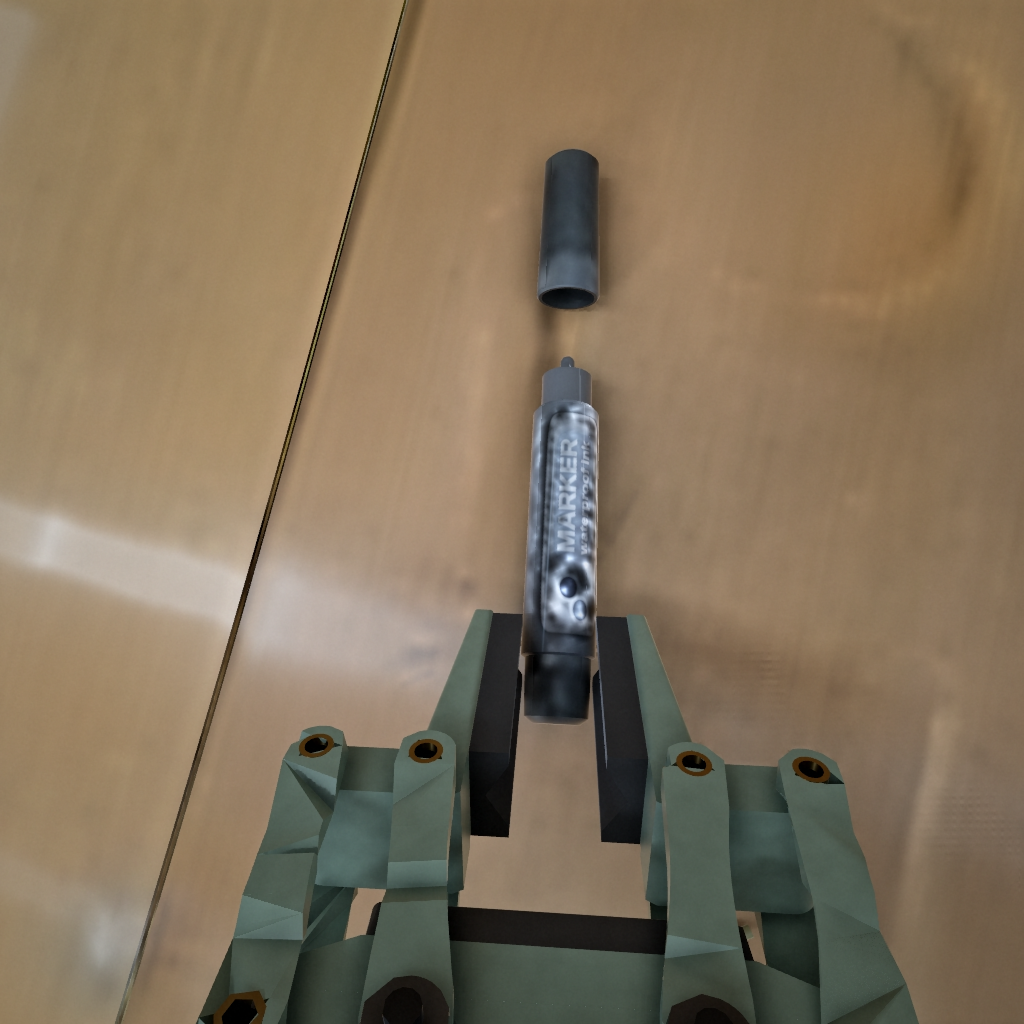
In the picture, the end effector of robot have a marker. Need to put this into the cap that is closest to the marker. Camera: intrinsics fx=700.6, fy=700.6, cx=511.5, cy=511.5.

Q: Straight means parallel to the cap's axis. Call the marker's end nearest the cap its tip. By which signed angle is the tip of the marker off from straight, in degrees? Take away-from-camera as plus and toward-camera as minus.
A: +14°

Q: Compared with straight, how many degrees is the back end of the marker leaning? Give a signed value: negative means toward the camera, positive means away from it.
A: -14°

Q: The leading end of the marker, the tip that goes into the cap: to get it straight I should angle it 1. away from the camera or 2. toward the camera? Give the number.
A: 2

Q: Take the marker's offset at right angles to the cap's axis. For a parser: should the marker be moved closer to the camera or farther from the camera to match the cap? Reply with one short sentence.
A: It should be moved farther from the camera.
